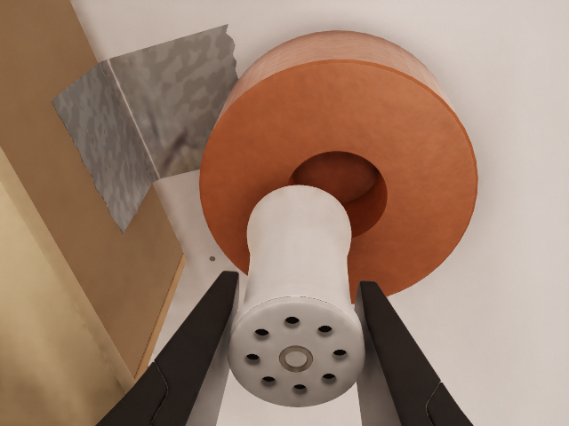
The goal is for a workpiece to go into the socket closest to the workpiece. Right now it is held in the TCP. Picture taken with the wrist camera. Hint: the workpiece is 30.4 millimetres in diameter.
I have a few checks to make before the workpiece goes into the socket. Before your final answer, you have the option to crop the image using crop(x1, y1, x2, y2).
crop(90, 86, 430, 426)
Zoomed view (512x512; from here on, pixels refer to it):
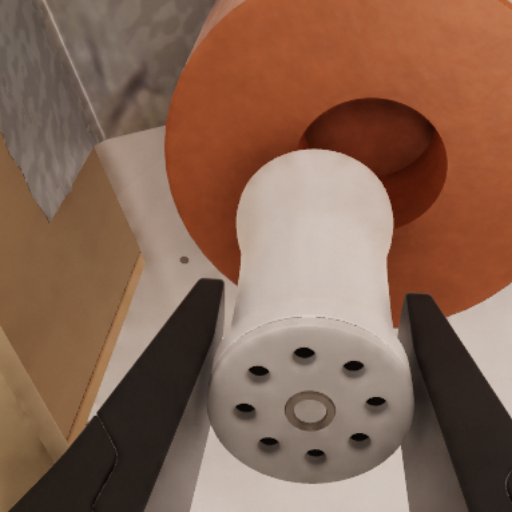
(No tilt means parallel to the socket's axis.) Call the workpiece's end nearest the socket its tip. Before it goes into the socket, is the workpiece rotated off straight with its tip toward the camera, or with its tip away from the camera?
It's rotated with its tip away from the camera.
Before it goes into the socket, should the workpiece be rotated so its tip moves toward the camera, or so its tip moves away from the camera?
It should be rotated so its tip moves toward the camera.
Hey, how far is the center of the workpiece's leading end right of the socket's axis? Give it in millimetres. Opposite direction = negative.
-11.0
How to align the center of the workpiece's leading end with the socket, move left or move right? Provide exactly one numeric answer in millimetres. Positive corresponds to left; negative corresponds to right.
-11.0
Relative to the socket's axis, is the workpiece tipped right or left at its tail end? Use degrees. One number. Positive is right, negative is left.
2
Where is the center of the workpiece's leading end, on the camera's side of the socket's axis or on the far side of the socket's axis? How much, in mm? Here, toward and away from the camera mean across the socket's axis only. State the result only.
Far side, 3.5 mm
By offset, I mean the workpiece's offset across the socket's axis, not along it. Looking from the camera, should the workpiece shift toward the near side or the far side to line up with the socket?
Near side
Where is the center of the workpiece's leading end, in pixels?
[314, 215]
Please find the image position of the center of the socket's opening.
[370, 168]
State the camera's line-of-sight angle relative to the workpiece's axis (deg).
30°
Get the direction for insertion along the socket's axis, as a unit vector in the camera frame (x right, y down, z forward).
[0.06, -0.50, 0.86]
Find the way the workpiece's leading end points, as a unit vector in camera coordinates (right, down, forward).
[0.03, -0.47, 0.88]
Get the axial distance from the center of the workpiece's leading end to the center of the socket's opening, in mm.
13.5 mm
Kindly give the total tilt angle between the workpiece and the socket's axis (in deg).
3°
